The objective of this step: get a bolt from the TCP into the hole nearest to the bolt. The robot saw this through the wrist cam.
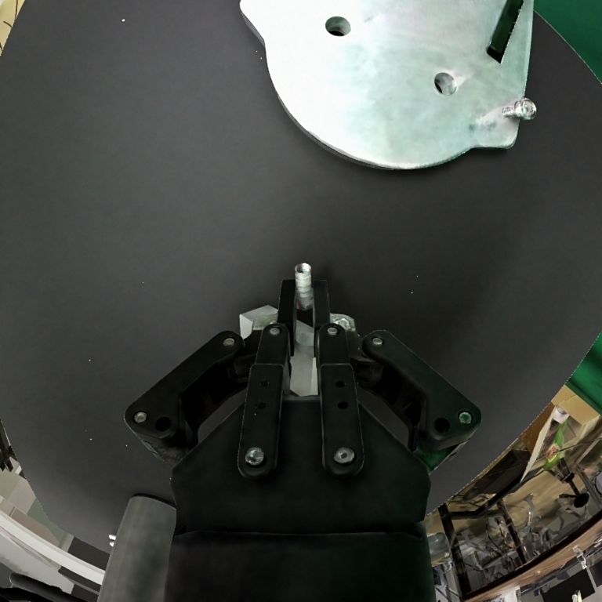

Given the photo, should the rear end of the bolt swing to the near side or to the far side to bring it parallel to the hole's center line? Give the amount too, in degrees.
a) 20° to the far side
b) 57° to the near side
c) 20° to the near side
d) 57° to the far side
a
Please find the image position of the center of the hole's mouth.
(308, 339)
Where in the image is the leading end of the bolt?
(304, 302)
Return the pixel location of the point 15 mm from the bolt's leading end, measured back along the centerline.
(303, 282)
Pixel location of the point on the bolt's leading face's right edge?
(315, 303)
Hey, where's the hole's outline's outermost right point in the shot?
(321, 339)
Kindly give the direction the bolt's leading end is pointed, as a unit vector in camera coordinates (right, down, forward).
[0.04, 0.72, 0.70]
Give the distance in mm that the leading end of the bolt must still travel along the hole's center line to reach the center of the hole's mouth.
21.7 mm
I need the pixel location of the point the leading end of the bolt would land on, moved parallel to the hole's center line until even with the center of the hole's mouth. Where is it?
(302, 336)
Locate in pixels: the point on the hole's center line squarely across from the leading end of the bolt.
(310, 304)
